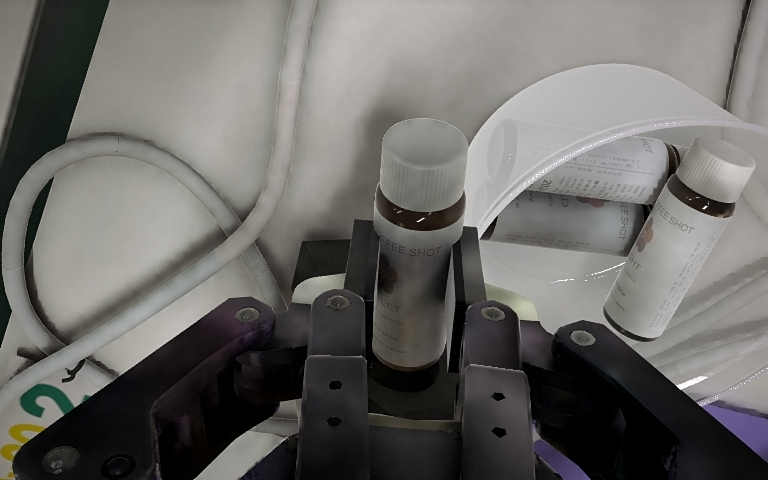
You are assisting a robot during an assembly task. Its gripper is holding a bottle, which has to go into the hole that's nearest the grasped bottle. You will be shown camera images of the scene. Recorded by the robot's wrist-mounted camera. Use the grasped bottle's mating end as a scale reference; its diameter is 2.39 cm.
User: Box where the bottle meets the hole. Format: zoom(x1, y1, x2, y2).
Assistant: zoom(240, 80, 630, 470)
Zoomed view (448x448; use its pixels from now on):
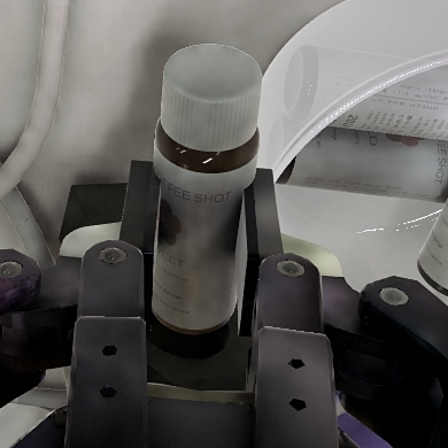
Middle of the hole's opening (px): [182, 322]
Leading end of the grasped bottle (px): [192, 302]
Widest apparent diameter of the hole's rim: 98 px
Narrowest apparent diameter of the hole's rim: 65 px
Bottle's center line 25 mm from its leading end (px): [197, 240]
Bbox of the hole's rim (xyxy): [135, 288, 229, 358]
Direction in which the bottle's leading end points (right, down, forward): [-0.04, 0.73, 0.69]
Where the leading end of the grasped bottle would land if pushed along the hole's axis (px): [181, 332]
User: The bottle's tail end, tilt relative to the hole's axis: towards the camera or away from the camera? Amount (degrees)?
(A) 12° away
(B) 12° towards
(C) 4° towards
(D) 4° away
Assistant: B
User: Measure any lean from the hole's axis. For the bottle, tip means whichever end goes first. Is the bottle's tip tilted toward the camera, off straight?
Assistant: No.
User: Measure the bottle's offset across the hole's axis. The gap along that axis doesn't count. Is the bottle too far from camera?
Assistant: No
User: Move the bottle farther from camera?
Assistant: Yes
